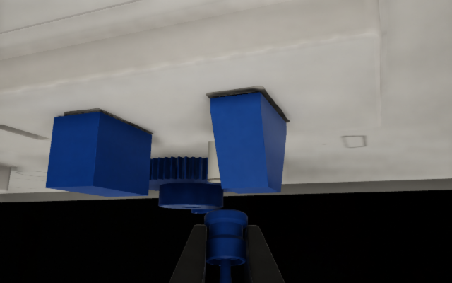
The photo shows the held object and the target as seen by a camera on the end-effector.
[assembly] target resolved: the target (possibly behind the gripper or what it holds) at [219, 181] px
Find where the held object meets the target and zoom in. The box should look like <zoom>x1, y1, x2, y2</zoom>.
<zoom>150, 143, 290, 283</zoom>
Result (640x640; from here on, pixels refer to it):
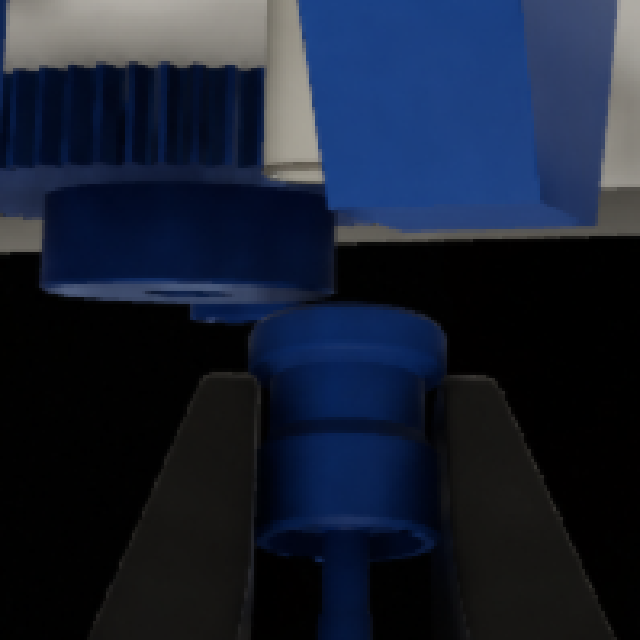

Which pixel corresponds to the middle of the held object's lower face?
[347, 332]

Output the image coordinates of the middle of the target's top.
[319, 177]

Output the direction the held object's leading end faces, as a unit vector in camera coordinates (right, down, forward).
[0.01, -0.87, 0.48]

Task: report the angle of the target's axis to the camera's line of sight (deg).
82

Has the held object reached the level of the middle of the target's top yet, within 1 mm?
no

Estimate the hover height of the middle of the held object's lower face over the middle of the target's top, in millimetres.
11

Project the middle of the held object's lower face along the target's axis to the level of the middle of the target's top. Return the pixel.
[349, 184]

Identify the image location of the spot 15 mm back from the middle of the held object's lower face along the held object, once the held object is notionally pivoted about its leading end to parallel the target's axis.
[344, 546]

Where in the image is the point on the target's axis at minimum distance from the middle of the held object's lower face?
[316, 329]

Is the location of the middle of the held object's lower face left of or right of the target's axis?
right

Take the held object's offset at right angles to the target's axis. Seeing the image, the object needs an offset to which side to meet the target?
The left

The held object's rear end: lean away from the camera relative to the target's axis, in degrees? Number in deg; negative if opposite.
-15

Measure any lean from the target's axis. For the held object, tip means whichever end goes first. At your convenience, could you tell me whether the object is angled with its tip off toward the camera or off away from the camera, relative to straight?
Away

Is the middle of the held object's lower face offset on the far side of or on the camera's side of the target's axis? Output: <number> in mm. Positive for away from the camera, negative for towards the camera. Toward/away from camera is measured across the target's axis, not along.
4

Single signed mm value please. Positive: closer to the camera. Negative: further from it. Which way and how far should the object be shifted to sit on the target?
4
